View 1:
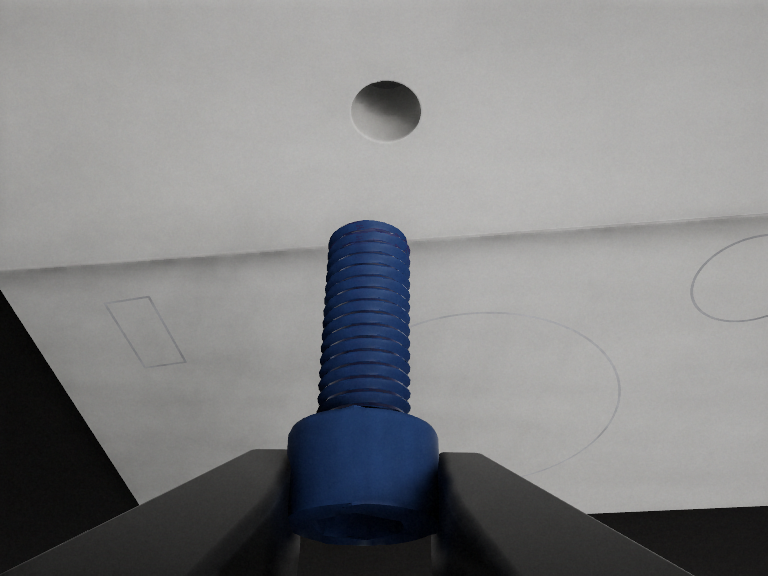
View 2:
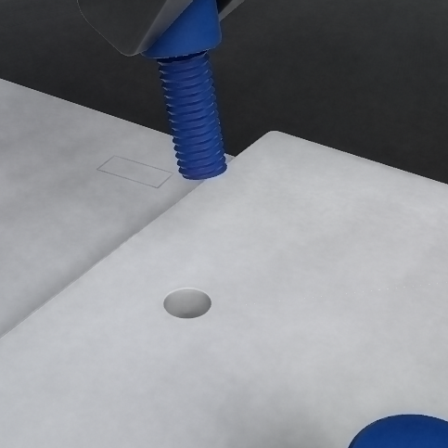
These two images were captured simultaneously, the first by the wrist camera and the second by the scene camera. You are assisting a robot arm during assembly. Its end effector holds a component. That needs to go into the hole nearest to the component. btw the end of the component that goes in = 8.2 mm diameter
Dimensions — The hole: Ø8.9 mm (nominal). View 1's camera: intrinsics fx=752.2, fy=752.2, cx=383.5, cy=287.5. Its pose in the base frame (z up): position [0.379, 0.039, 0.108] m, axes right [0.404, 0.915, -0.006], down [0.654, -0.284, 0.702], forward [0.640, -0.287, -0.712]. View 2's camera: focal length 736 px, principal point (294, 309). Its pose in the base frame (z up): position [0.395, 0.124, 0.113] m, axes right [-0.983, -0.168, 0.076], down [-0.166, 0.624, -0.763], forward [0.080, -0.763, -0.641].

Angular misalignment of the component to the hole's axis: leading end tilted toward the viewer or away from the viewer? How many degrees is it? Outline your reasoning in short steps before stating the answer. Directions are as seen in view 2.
If it were straight, the component would be seen about 60° from end-on
It's seen about 69° from end-on
Its rear end leans 69 - 60 = 9° away from the viewer, so its leading end points toward the viewer
Final answer: toward, 9°

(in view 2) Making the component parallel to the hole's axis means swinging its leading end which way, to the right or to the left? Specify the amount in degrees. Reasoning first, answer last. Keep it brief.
Leading end at (203, 170)
20 mm back along its center line: (180, 49)
If it were straight, that would be at (202, 54)
The difference has a component of 22.8 px to the left
At about 6.59 px/mm, that's 22.8 / 6.59 = 3.5 mm
Its rear end leans asin(3.5 / 20) = 10° that way, so its leading end points to the right
Final answer: left, 10°

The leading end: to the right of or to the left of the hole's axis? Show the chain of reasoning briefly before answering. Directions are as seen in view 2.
Leading end at (203, 170), hole at (187, 302)
Gap along the axis ≈ 29.4 mm
Pushed straight in, it lands at (203, 304)
Its miss has a component of 16.4 px to the right
Scale that way ≈ 5.18 px/mm
Offset = 16.4 / 5.18 = 3.2 mm
Final answer: right

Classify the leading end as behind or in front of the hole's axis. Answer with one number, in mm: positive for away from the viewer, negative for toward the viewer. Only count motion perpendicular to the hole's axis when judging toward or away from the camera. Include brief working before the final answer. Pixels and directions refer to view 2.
View 2: leading end at (203, 170), hole at (187, 302)
View 1: leading end at (369, 244), hole at (385, 112)
Let g be the gap along the axis, d the offset away from view 2's camera, and s the offset to the right in view 2
s ≈ 3.2 mm
In view 2 it looks 22.2 mm out along the axis: 0.77 g + 0.64 d - 0.01 s = 22.2
In view 1 it looks -1.6 mm across the axis (right is positive): -0.76 d - 0.64 s = -1.6
Solving: g = 29.4 mm, d = -0.6 mm
Final answer: -0.6

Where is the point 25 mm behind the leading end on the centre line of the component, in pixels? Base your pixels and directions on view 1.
(363, 488)

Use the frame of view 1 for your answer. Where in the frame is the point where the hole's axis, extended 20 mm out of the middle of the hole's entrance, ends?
(385, 208)

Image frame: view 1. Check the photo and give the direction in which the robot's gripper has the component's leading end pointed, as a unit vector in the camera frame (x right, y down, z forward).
[0.01, -0.85, 0.53]

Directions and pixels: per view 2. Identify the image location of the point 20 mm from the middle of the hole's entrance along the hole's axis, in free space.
(185, 215)

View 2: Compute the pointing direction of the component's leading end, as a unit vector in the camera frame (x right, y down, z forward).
[0.11, 0.84, 0.54]

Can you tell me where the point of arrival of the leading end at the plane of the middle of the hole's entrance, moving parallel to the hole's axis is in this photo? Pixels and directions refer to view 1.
(373, 93)
